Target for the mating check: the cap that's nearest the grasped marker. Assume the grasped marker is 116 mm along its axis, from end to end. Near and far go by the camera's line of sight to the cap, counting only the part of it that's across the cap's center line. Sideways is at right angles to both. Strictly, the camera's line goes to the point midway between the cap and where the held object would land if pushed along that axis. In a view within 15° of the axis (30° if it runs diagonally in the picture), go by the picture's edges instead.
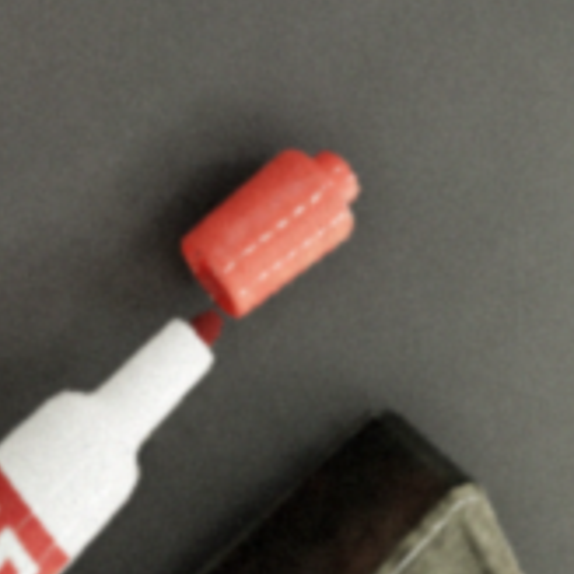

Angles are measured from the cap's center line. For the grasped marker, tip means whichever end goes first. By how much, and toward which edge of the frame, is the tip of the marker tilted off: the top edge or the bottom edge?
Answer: 5.3° toward the top edge
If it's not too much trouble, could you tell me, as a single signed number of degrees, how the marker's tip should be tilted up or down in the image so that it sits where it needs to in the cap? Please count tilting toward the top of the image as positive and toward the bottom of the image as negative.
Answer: -5.3°
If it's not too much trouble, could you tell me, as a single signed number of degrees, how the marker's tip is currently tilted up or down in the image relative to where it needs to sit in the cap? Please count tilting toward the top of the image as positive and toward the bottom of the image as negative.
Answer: +5.3°
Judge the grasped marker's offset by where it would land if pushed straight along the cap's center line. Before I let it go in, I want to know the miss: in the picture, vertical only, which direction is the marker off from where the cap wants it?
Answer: Down
